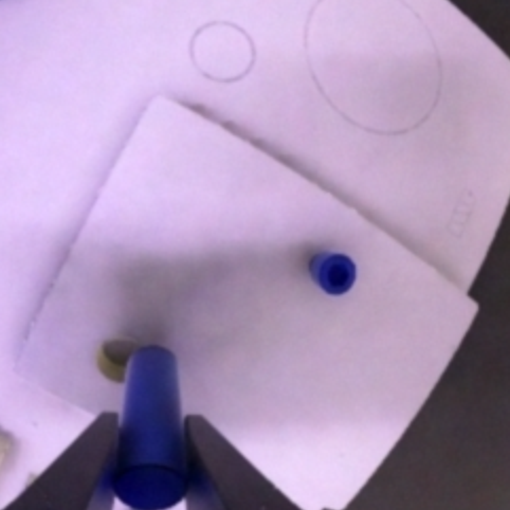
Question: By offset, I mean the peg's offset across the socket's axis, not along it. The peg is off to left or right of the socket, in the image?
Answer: Right

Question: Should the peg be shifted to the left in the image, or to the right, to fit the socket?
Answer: It should be shifted to the left.

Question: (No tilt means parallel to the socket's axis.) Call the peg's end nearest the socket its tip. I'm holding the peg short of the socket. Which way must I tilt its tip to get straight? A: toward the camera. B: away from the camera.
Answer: B

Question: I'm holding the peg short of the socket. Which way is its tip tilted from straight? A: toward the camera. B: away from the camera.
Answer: A

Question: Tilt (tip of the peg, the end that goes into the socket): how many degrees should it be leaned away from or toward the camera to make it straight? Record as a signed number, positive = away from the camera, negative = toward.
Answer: 9.6°

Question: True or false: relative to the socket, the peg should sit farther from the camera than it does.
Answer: True
